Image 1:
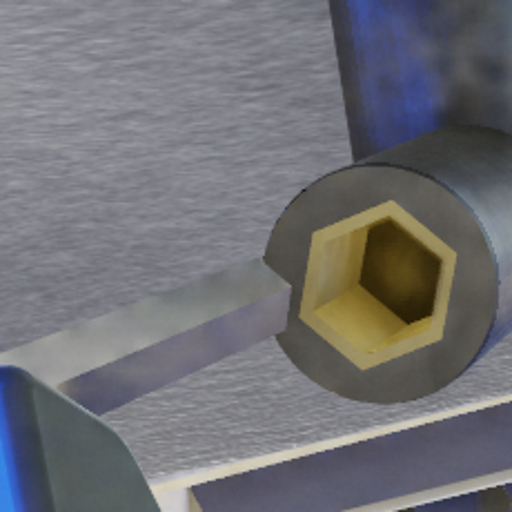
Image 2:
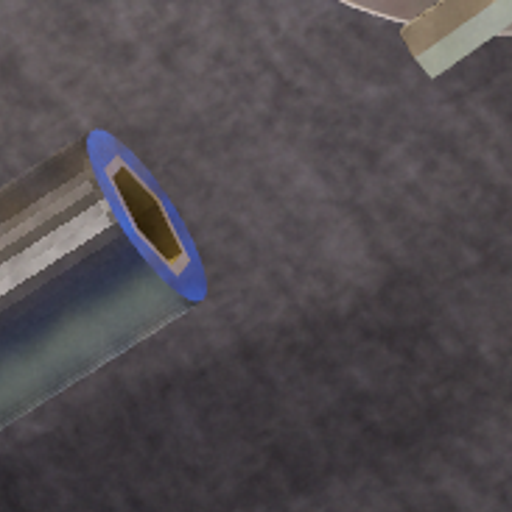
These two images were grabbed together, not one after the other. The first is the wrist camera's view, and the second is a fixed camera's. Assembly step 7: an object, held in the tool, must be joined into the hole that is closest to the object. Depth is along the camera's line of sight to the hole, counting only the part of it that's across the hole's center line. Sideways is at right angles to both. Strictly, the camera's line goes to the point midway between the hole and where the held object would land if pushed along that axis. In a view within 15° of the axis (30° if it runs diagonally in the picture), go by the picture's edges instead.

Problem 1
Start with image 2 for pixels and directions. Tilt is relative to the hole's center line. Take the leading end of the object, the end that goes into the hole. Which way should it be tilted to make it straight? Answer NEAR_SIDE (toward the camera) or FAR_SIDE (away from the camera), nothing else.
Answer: FAR_SIDE
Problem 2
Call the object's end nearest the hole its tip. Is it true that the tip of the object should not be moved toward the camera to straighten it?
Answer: Yes
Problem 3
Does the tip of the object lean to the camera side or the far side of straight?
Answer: It leans to the camera side, by 3°.
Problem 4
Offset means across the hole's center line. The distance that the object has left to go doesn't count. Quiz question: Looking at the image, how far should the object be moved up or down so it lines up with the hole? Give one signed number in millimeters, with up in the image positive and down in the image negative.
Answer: +0.7 mm
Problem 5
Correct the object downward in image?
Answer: No
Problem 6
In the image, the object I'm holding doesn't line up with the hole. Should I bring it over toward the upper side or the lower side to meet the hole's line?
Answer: upper
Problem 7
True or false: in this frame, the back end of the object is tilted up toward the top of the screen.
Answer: True
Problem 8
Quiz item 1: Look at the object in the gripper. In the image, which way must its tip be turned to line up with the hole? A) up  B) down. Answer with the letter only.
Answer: A
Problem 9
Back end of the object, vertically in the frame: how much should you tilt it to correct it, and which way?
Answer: 2°, down
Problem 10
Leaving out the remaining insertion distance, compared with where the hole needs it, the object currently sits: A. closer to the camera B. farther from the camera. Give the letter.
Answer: B
